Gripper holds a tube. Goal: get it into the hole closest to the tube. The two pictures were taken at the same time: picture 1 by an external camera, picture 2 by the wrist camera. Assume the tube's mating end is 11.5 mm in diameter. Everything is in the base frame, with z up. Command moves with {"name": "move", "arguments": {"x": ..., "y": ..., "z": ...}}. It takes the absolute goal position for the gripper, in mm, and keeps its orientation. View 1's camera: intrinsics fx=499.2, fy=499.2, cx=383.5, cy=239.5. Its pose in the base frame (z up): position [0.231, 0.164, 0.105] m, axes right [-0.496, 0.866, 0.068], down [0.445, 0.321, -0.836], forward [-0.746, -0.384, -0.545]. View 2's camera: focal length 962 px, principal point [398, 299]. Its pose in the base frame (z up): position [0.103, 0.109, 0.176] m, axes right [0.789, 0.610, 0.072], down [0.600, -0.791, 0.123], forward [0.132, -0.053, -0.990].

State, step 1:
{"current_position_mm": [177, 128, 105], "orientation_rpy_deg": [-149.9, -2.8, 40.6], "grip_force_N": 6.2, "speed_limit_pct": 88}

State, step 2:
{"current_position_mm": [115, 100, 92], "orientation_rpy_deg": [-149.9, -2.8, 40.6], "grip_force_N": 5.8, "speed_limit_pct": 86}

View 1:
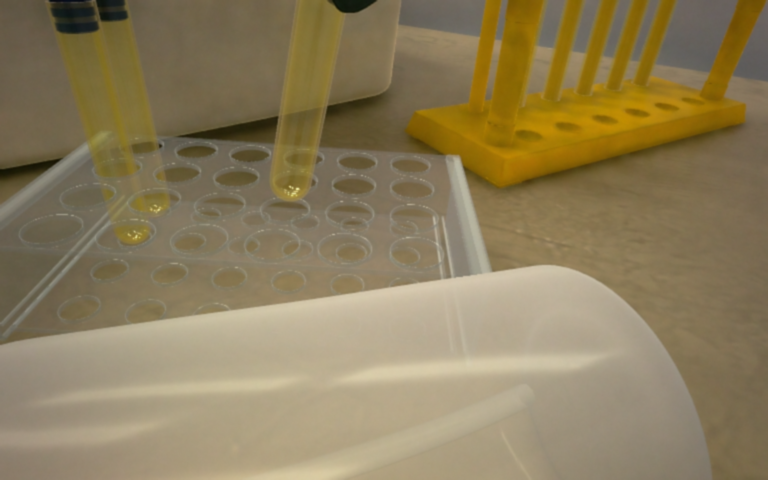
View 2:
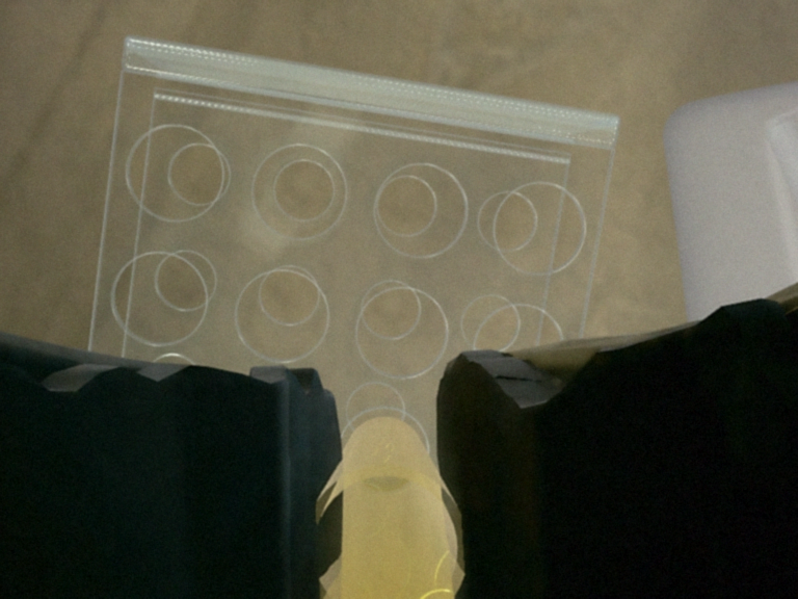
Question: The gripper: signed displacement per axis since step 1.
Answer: [-62, -28, -13]
